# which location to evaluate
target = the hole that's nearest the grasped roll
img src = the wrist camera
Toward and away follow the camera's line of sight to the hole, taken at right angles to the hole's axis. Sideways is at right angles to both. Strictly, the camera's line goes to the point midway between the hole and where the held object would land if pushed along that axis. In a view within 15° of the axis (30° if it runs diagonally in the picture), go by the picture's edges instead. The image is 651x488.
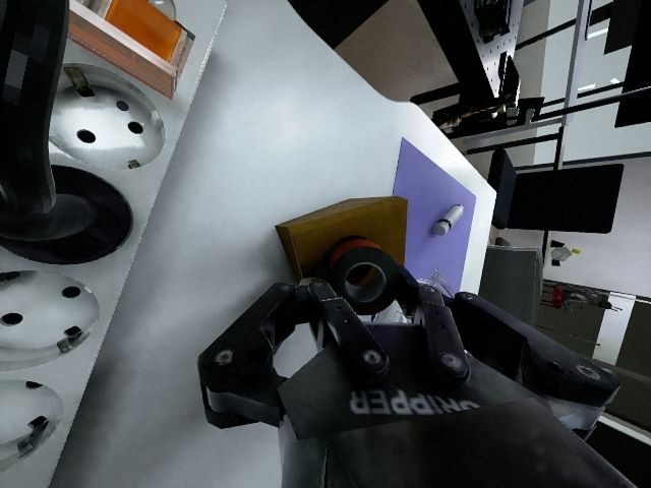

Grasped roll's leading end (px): (358, 270)
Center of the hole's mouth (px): (348, 263)
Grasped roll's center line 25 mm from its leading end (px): (364, 281)
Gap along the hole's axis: 12.9 mm
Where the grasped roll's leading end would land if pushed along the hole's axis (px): (351, 262)
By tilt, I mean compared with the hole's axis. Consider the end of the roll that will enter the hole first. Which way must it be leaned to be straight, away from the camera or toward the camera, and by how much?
Toward the camera, 25°
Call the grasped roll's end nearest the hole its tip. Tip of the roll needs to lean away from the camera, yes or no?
No
